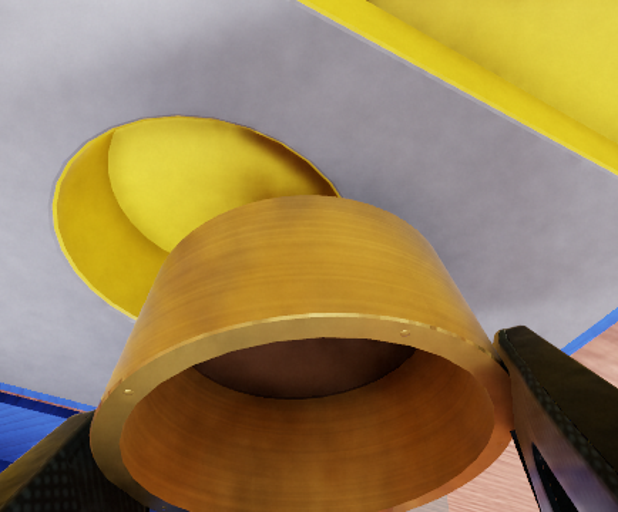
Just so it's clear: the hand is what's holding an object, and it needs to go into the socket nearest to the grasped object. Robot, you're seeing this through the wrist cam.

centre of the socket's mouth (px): (208, 252)
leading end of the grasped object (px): (302, 309)
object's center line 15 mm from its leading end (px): (307, 383)
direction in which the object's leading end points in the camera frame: [-0.09, -0.68, 0.73]
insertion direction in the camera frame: [0.02, -0.68, 0.73]
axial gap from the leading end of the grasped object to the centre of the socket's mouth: 1.59 cm
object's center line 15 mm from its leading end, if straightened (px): (297, 383)
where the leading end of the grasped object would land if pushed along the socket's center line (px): (307, 248)

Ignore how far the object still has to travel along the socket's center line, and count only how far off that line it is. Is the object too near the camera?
Yes

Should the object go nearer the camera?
No

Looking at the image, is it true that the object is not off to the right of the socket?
No

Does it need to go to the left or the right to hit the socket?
left

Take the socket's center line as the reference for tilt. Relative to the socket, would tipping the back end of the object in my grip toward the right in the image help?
No

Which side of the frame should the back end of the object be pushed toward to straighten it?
Left
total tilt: 6 degrees
